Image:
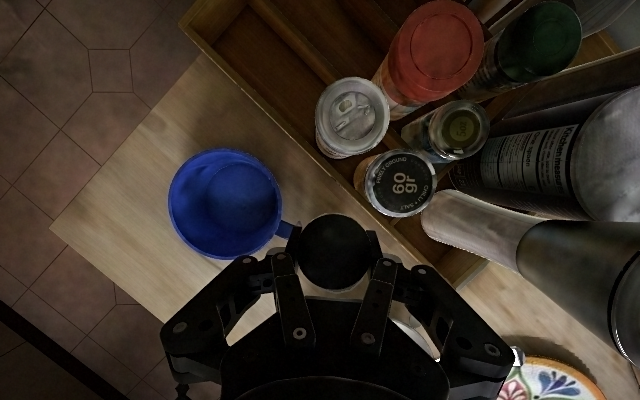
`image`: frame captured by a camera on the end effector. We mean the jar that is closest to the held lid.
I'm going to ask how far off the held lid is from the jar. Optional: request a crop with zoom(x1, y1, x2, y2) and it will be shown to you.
zoom(250, 140, 440, 330)
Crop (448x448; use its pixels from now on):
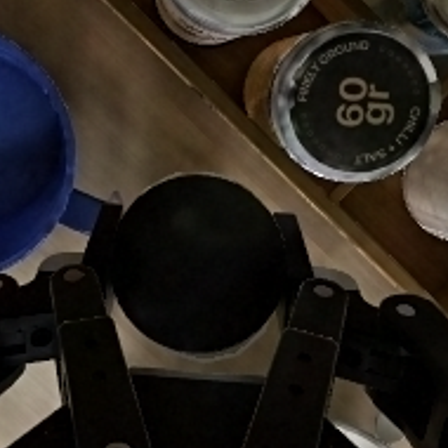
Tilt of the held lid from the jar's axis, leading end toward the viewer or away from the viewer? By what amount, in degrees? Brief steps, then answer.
If it were straight, the held lid would be seen about 18° from end-on
It's seen about 11° from end-on
Its back end leans 18 - 11 = 7° toward the viewer, so its leading end points away from the viewer
Final answer: 7 degrees away
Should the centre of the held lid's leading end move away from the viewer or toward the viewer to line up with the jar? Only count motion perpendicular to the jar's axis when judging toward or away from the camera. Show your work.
Leading end at (196, 254), jar at (206, 297)
Gap along the axis ≈ 6.8 mm
Pushed straight on, it lands at (195, 247)
Its miss has a component of 50.8 px toward the viewer
Scale that way ≈ 2.99 px/mm
Offset = 50.8 / 2.99 = 17.0 mm
Final answer: away
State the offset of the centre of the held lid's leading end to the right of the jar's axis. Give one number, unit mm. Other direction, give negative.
-0.1
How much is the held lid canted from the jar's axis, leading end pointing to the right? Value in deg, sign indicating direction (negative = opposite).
2
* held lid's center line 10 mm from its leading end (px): (197, 261)
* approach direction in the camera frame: [-0.02, -0.13, 0.99]
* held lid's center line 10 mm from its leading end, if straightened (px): (199, 265)
